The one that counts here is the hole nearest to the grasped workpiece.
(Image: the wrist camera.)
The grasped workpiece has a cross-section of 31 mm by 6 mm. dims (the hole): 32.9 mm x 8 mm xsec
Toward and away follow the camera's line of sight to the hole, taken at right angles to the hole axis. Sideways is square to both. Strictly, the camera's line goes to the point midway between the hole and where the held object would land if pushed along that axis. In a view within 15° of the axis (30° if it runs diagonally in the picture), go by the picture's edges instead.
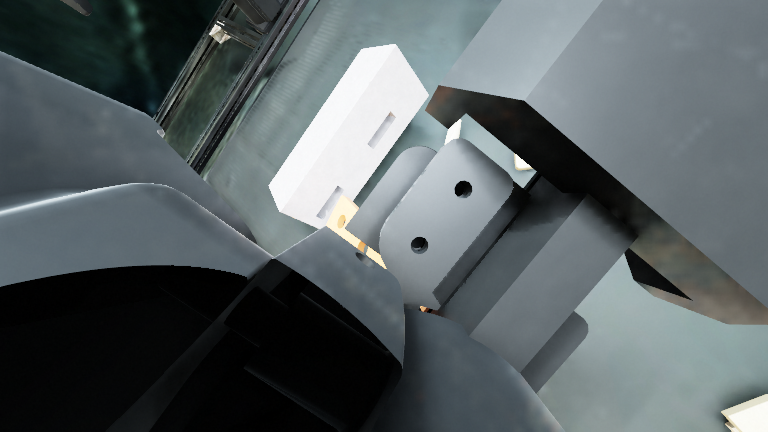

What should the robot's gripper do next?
Roll the grasped workpiece 8° clockwise, as seen from its tail end. Then slide it straight in.
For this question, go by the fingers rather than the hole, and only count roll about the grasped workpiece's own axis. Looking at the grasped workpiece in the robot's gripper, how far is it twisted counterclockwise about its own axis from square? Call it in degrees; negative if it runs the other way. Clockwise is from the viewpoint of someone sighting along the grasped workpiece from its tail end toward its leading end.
9
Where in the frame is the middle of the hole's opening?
[330, 203]
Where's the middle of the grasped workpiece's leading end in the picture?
[336, 211]
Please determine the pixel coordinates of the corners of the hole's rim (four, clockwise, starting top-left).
[337, 185], [344, 189], [323, 219], [315, 216]
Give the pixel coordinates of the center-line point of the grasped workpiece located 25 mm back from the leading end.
[348, 226]
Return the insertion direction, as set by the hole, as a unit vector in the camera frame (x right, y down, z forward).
[-0.51, -0.46, 0.73]
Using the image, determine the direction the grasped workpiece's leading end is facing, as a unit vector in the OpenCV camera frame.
[-0.50, -0.46, 0.73]
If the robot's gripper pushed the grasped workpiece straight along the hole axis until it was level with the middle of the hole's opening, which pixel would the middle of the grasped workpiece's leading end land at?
[330, 203]
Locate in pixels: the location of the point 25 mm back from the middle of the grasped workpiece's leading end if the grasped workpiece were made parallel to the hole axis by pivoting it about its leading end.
[348, 225]
